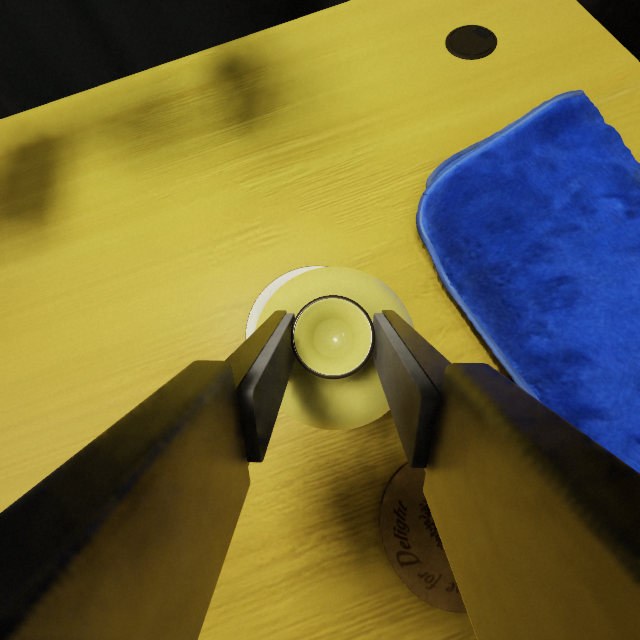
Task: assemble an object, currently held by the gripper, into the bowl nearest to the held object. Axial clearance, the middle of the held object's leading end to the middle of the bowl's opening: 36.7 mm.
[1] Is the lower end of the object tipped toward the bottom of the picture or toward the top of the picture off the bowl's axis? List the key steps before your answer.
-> Lower end at (333, 343)
30 mm back along its center line: (332, 336)
If it were straight, that would be at (331, 331)
The difference has a component of 4.6 px toward the bottom of the picture
At about 2.9 px/mm, that's 4.6 / 2.9 = 1.6 mm
Its tail end leans asin(1.6 / 30) = 3° that way, so its lower end points toward the top of the picture
So: Up

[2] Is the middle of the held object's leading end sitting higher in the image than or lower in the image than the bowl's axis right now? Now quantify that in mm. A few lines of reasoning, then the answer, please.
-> Lower end at (333, 343), bowl at (314, 330)
Gap along the axis ≈ 36.7 mm
Pushed straight in, it lands at (334, 351)
Its miss has a component of 21.0 px toward the bottom of the picture
Scale that way ≈ 1.57 px/mm
Offset = 21.0 / 1.57 = 13.4 mm
So: Lower, 13.4 mm

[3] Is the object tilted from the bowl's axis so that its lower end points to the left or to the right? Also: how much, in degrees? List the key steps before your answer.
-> Lower end at (333, 343)
30 mm back along its center line: (332, 336)
If it were straight, that would be at (331, 331)
The difference has a component of 1.1 px to the right
At about 2.94 px/mm, that's 1.1 / 2.94 = 0.4 mm
Its tail end leans asin(0.4 / 30) = 1° that way, so its lower end points to the left
So: Left, 1°
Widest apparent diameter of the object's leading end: 162 px
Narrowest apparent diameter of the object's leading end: 161 px
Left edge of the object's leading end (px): (254, 344)
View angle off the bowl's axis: 12°
